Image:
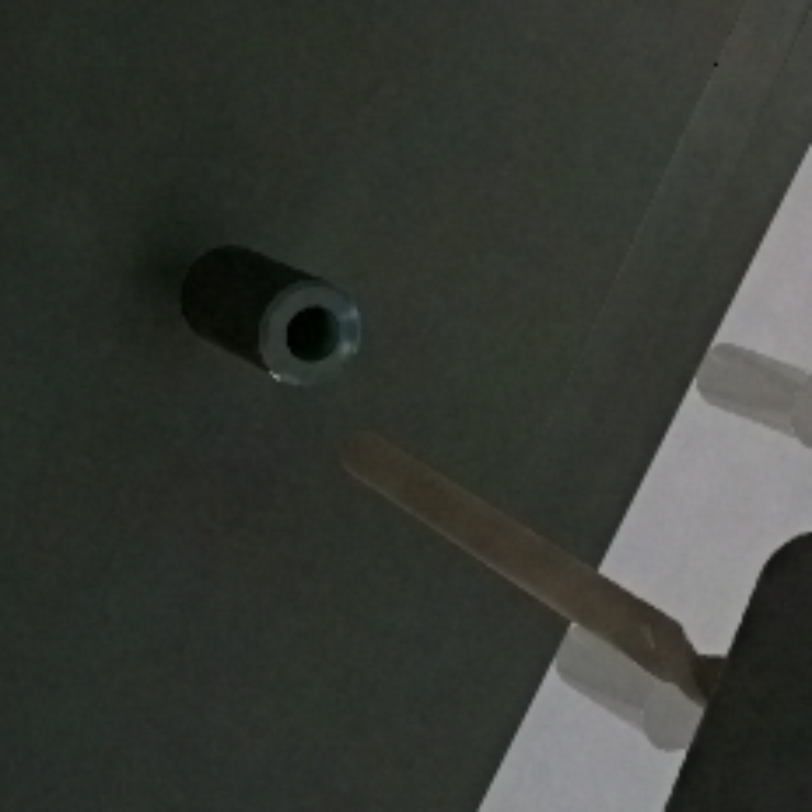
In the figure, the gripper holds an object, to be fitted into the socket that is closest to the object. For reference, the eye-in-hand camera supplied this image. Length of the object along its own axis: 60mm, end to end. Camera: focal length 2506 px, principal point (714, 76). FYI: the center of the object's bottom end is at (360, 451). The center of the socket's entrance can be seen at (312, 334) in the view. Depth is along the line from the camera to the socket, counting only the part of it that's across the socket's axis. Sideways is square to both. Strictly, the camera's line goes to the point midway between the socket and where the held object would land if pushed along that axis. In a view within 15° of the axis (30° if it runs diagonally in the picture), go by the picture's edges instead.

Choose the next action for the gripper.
Shift the object 4 mm toward the top of the picture and 5 mm further from the camera. Then slide it straight in.

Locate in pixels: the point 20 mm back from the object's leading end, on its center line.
(539, 568)

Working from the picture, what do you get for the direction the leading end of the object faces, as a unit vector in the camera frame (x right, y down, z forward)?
[-0.51, -0.12, 0.85]

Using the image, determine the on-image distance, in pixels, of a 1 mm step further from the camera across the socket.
15.5

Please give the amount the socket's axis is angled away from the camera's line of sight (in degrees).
24

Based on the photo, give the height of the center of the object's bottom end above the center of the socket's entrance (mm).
23

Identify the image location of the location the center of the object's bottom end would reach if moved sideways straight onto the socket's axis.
(482, 413)

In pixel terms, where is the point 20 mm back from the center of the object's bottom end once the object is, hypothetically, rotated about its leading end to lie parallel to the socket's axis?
(540, 550)

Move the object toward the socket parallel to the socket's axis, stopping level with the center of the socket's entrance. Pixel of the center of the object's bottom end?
(203, 365)
